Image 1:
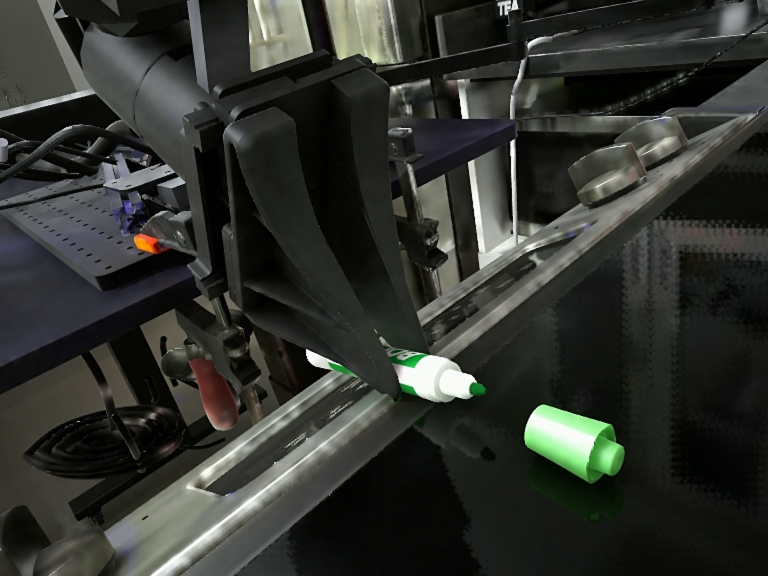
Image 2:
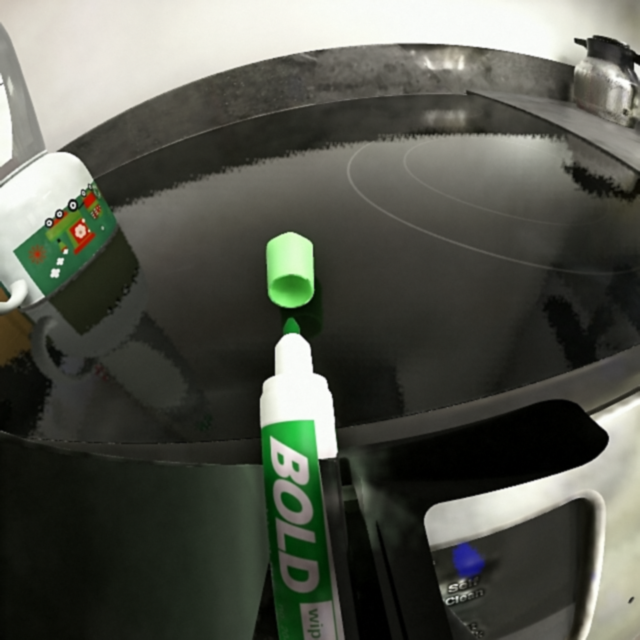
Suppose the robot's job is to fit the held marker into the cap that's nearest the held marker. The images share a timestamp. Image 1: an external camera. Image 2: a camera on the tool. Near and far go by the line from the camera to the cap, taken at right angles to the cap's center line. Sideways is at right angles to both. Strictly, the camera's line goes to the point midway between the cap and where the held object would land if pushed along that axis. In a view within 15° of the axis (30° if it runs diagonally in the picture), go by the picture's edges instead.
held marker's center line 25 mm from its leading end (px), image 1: (437, 379)
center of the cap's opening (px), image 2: (291, 291)

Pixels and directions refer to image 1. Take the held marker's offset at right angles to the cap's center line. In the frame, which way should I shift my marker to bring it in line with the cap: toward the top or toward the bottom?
bottom

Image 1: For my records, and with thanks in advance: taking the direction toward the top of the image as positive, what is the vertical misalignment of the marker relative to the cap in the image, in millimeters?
+4.2 mm
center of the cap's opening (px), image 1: (537, 426)
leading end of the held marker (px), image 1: (485, 391)
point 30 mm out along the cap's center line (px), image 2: (294, 365)

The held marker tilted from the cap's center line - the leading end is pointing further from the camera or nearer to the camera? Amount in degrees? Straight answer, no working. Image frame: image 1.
9.1 degrees nearer

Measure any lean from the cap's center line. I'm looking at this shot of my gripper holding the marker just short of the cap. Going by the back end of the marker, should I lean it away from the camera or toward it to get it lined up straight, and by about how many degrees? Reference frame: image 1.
Toward the camera, 9.1°
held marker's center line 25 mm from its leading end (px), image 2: (296, 407)

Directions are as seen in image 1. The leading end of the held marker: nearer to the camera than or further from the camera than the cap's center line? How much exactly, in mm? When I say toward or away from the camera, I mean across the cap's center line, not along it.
6.3 mm nearer

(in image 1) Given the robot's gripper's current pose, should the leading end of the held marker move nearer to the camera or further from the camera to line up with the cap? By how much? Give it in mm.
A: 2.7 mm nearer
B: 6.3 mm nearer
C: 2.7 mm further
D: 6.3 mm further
D

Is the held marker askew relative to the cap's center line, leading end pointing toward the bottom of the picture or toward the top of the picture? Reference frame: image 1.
up

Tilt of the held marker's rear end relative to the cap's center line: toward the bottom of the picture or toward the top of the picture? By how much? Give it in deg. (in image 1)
6.0 degrees down
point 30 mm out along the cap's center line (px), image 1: (467, 396)
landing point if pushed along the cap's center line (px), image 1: (533, 411)
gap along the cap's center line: 19.7 mm
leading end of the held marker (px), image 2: (290, 318)
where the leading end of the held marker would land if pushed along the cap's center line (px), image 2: (289, 274)
